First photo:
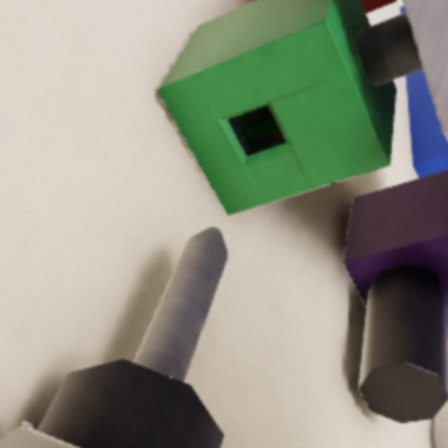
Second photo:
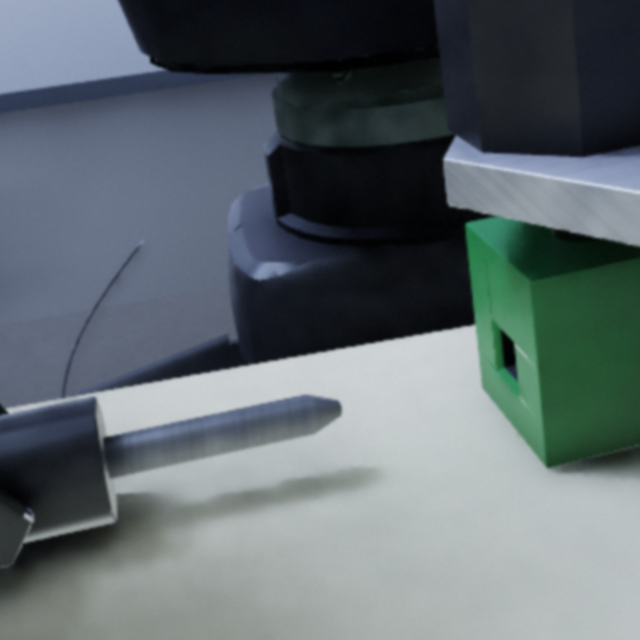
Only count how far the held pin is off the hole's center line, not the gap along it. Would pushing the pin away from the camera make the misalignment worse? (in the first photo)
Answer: Yes
